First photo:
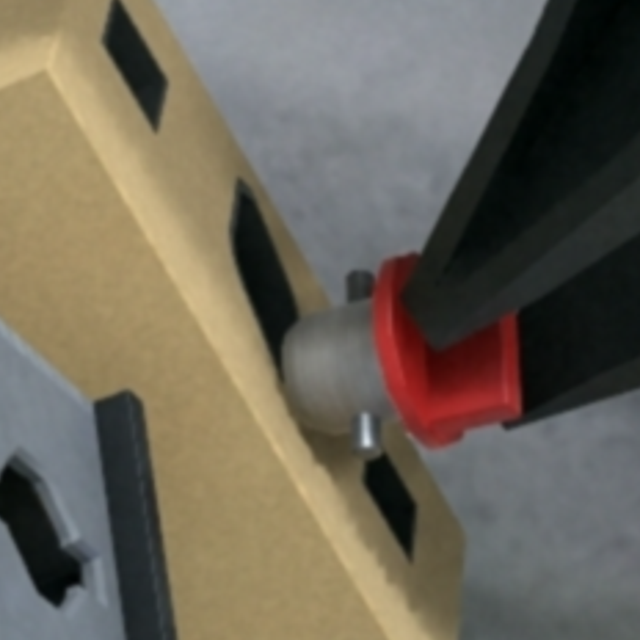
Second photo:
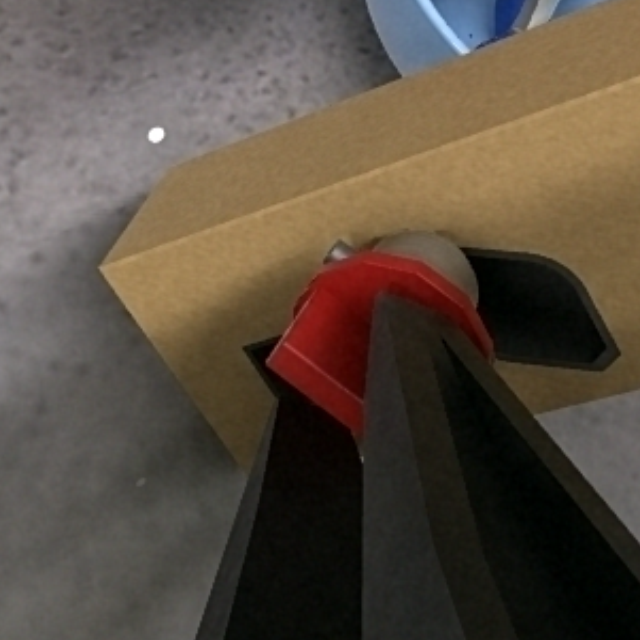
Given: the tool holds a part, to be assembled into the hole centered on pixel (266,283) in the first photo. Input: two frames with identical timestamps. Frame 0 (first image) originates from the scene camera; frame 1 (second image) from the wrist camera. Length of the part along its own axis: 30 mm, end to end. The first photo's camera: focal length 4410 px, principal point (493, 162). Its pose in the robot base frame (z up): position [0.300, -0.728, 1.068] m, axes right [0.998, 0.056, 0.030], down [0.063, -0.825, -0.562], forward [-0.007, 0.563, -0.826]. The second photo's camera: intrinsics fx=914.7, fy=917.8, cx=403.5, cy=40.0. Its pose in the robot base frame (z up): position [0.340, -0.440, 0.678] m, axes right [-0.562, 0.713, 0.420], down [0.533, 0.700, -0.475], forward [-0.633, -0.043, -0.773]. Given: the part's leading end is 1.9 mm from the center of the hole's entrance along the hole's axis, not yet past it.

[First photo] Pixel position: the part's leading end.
(303, 378)

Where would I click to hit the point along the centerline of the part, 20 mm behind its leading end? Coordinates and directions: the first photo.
(438, 346)

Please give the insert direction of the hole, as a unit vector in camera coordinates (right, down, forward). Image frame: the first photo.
[-0.90, 0.37, 0.24]

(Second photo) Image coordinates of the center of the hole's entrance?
(519, 309)

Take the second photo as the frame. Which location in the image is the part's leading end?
(426, 272)

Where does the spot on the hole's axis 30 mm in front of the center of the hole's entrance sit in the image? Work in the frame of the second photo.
(510, 480)

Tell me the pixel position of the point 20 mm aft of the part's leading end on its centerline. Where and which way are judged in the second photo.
(383, 359)

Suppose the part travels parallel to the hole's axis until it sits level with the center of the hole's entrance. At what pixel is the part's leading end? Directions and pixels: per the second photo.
(428, 264)

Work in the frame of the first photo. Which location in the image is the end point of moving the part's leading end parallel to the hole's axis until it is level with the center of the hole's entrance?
(290, 383)

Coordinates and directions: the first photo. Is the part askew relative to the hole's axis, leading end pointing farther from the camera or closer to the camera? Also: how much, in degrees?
5° farther

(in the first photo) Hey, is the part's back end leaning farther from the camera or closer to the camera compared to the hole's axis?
Closer

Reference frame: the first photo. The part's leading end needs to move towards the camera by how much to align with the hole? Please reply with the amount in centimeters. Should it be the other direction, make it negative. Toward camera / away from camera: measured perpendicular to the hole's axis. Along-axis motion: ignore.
-0.7

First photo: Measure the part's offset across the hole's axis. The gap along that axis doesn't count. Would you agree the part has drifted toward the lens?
Yes

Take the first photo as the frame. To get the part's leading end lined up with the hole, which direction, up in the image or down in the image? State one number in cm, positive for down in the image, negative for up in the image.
-1.4

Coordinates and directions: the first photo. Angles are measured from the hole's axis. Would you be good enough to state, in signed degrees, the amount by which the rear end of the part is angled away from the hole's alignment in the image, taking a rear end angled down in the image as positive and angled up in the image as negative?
+8°

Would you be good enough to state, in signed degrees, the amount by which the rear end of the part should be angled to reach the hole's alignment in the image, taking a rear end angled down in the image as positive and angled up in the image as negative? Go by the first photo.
-8°
